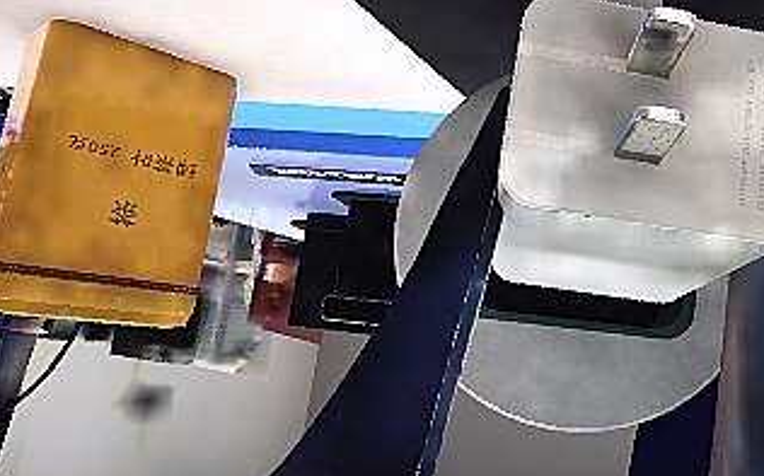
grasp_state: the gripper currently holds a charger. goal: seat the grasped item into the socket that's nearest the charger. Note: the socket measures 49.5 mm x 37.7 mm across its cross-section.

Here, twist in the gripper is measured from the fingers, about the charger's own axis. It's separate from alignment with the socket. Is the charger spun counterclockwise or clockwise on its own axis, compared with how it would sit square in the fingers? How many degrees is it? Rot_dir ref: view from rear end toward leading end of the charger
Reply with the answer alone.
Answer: 0°
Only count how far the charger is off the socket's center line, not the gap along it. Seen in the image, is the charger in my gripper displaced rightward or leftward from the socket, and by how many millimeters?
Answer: Rightward, 1.4 mm
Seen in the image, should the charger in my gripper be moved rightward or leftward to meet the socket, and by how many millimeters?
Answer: Leftward, 1.4 mm
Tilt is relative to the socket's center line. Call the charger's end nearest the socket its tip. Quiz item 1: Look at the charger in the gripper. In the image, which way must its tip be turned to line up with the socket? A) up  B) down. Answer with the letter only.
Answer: A
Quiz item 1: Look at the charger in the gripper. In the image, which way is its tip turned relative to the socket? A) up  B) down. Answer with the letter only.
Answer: B
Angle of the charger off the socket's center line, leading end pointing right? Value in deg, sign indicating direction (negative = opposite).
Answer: -3
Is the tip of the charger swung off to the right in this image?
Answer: No.
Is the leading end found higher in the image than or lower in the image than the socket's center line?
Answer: Higher
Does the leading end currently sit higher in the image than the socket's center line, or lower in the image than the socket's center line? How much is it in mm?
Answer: 2.4 mm higher
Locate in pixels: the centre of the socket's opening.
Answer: [586, 238]
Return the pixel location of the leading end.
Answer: [595, 223]
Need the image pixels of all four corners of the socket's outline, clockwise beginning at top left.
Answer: [491, 146], [697, 174], [682, 332], [468, 307]
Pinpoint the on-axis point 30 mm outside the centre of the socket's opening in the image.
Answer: [599, 217]
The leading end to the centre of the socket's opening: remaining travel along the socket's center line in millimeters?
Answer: Unclear when looking along the axis: roughly 1 to 19 mm. A side view would settle it.
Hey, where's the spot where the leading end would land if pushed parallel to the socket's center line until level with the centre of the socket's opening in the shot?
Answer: [592, 228]
